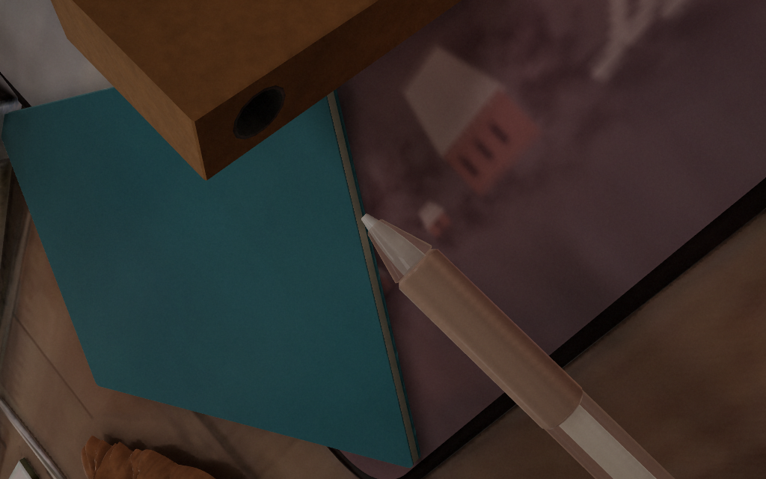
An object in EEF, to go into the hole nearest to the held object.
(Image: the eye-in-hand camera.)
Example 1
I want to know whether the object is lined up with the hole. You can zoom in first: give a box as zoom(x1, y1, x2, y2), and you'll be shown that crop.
zoom(150, 40, 480, 370)
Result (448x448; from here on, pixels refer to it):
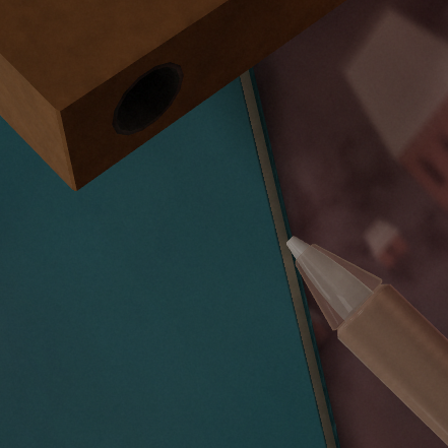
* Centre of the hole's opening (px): x=148, y=99
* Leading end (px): x=289, y=239
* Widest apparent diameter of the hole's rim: 81 px
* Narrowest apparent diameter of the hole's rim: 38 px
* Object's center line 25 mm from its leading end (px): x=420, y=366
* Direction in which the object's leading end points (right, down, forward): [-0.72, -0.69, 0.08]
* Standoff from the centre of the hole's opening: 28.5 mm
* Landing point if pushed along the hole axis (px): x=153, y=107
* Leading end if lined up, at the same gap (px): x=287, y=234
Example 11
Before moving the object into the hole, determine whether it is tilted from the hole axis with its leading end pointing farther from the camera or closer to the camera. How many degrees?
Closer, 7.3°
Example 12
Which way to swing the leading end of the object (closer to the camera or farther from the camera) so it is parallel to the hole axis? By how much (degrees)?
Farther, 7.3°
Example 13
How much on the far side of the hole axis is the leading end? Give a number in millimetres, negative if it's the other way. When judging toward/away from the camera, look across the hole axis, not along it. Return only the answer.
2.9
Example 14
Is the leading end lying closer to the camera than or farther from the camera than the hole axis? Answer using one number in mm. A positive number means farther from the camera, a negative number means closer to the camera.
2.9
